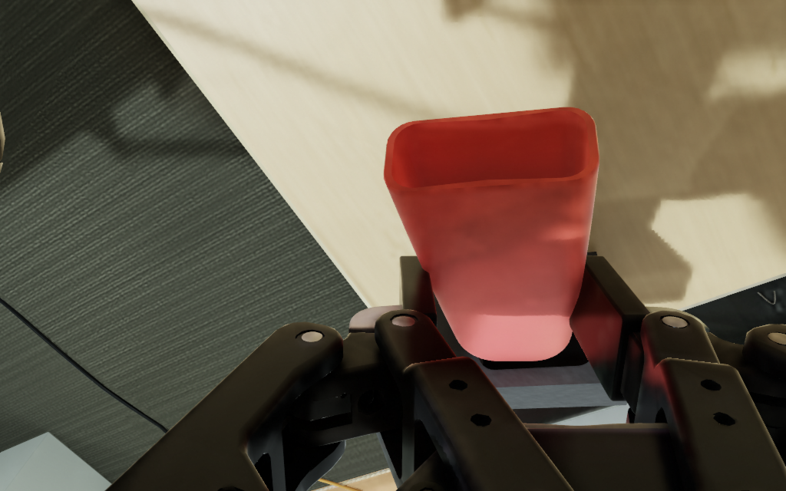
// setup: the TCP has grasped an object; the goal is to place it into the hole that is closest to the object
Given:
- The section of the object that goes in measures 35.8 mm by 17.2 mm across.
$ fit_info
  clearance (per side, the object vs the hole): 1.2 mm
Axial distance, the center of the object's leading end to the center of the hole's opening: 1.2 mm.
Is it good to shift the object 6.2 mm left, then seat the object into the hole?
Not yet. That move goes the wrong way. Tilt the object's tail end 3.7° farther from the camera, pivoting on its leading end. Roll it 2.5° counterclockwise, as seen from its tail end. Move the object 6.2 mm right. Then slide it straight in.
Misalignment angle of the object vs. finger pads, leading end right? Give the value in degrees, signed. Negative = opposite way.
13.3
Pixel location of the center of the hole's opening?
[533, 340]
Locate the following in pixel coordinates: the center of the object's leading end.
[515, 342]
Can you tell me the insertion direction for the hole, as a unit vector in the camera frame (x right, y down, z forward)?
[0.24, 0.55, 0.80]
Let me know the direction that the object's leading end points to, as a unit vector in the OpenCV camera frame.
[0.22, 0.50, 0.84]
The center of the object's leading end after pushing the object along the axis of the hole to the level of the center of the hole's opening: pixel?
[515, 343]
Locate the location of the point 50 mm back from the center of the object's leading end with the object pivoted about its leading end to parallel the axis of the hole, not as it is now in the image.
[500, 265]
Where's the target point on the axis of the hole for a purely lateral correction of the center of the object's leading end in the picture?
[533, 339]
